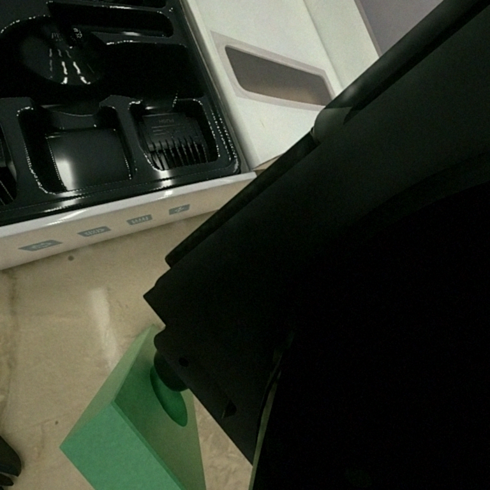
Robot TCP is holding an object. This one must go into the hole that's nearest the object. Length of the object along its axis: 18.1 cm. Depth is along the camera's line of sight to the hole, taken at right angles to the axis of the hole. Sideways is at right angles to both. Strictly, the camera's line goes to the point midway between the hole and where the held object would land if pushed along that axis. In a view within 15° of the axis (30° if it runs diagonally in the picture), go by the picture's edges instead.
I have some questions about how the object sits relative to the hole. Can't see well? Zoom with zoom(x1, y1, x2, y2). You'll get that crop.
zoom(80, 320, 230, 470)
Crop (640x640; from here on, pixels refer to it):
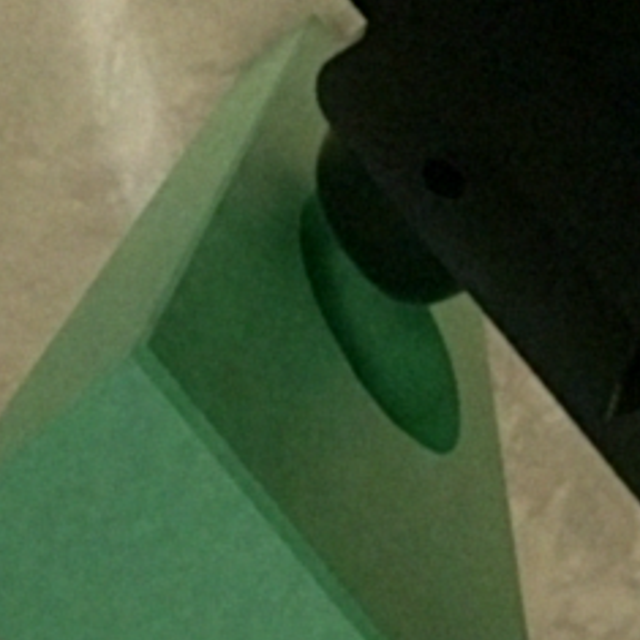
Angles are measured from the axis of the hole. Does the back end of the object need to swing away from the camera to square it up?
Yes
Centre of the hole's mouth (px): (381, 309)
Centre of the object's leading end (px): (358, 230)
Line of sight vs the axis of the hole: 74°
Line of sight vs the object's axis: 70°
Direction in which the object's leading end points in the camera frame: [-0.76, 0.59, -0.28]
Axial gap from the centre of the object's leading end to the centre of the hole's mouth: 0.2 cm
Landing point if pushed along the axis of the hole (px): (343, 244)
